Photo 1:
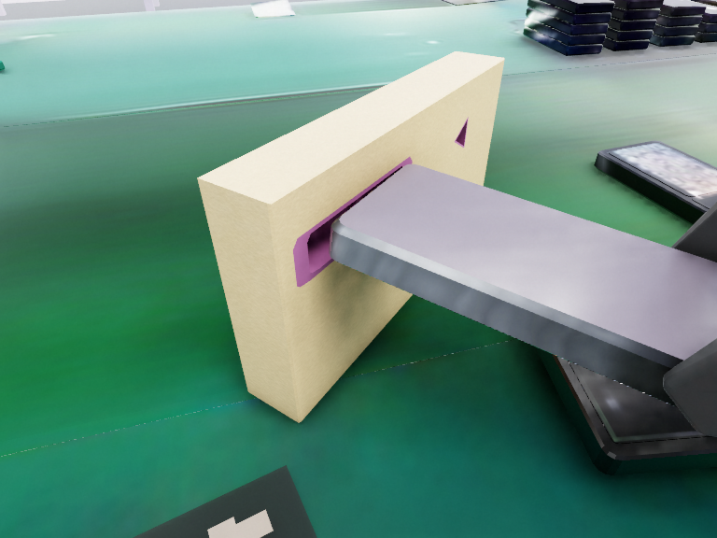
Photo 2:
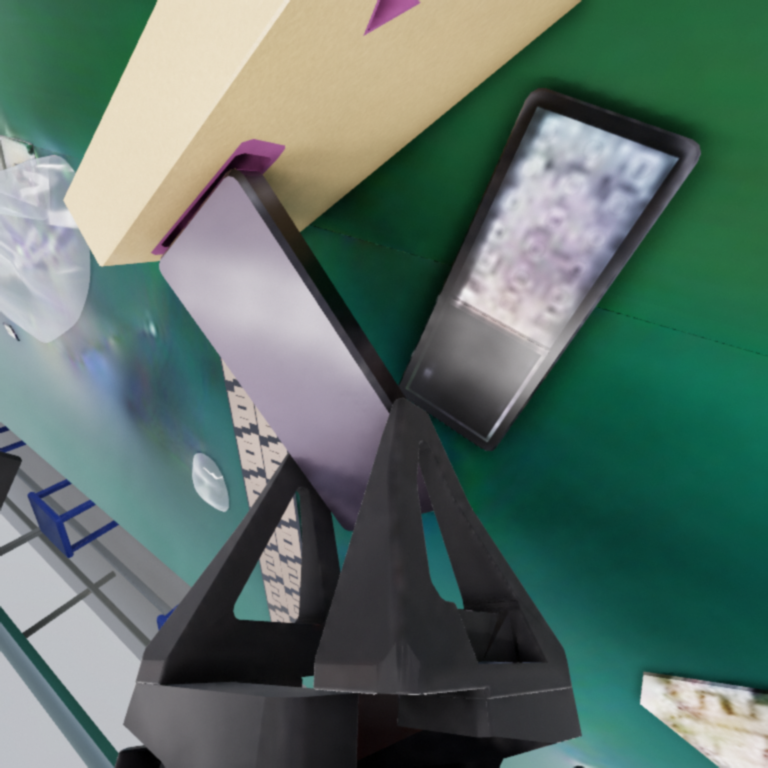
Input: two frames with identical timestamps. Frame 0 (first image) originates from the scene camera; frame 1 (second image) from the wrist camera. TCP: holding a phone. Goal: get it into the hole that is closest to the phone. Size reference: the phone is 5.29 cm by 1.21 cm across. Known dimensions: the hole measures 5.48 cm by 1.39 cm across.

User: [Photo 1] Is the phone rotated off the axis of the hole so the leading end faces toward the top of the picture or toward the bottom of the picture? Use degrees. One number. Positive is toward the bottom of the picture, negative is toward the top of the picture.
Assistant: -2
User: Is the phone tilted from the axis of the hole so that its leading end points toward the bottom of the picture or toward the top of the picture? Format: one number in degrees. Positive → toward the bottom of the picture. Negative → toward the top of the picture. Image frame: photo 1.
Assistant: -2
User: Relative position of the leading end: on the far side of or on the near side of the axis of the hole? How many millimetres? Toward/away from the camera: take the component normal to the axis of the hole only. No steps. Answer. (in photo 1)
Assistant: near side, 4.2 mm
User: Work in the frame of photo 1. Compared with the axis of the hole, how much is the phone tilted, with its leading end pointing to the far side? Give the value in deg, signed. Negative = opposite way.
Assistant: -7
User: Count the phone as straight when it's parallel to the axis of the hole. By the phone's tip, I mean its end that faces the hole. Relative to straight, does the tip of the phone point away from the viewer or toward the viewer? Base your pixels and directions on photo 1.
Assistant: toward
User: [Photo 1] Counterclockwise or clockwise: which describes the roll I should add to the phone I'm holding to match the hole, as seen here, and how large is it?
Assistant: Counterclockwise, 4°.
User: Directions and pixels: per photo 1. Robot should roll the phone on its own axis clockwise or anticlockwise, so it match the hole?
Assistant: anticlockwise
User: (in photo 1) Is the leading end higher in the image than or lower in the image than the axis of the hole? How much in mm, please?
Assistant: higher, 4.3 mm
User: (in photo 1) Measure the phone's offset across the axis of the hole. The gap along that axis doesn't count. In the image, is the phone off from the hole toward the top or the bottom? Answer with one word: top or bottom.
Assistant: top
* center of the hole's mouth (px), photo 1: [361, 215]
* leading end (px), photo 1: [369, 203]
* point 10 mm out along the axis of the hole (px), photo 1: [388, 224]
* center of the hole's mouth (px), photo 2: [211, 206]
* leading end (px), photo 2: [200, 217]
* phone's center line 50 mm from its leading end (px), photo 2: [287, 346]
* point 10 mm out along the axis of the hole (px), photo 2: [226, 234]
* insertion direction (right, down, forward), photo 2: [-0.43, -0.90, -0.12]
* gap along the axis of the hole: 3.6 mm
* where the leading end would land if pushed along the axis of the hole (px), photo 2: [195, 207]
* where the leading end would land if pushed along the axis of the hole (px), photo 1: [359, 200]
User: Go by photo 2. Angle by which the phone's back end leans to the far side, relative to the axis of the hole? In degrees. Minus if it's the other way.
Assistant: 1
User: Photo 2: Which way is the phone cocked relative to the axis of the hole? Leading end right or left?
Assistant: left
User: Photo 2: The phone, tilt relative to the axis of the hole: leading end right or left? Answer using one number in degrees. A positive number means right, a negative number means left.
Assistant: -7
